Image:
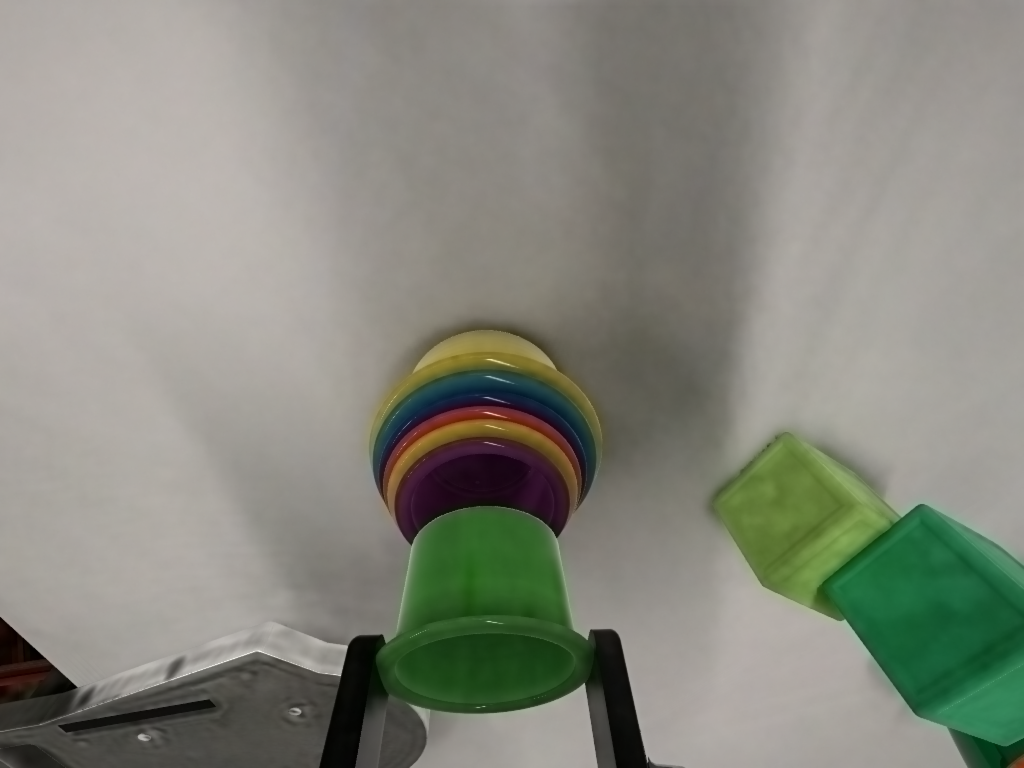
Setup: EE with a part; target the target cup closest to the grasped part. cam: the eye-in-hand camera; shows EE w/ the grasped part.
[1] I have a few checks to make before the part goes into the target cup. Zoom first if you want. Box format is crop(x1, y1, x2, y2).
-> crop(270, 430, 590, 750)
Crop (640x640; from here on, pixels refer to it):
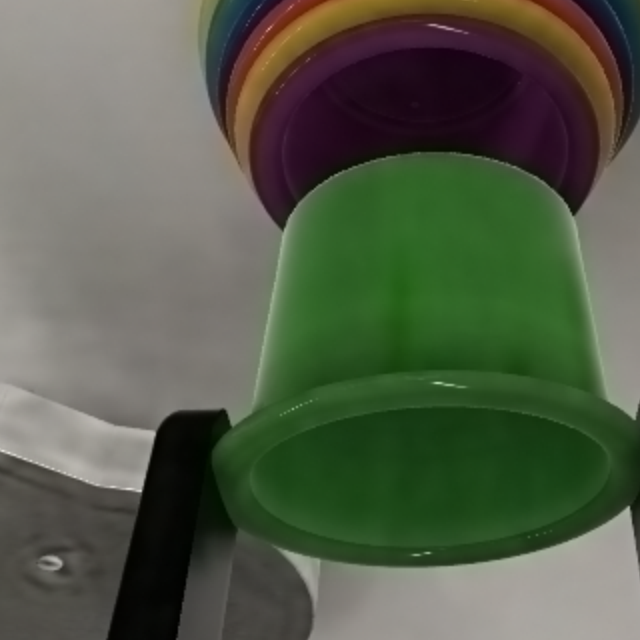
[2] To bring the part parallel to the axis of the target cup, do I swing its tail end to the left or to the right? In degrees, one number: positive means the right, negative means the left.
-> 1
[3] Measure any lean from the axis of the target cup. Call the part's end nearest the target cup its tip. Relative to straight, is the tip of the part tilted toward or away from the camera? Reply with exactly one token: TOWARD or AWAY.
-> TOWARD
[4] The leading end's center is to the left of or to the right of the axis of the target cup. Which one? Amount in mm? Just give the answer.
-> 0.6 mm right
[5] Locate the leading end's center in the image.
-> (431, 231)
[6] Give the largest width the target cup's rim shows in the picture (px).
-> 295
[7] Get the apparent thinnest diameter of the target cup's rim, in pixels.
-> 216
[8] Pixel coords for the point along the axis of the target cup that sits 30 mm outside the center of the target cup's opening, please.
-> (428, 321)
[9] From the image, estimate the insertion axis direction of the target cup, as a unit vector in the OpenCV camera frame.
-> [-0.06, -0.48, 0.88]
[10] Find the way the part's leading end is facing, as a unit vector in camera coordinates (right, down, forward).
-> [-0.05, -0.62, 0.78]
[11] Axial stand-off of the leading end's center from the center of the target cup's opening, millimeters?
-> 13.9 mm
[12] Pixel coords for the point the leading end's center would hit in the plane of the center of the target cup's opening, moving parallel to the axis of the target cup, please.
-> (430, 166)
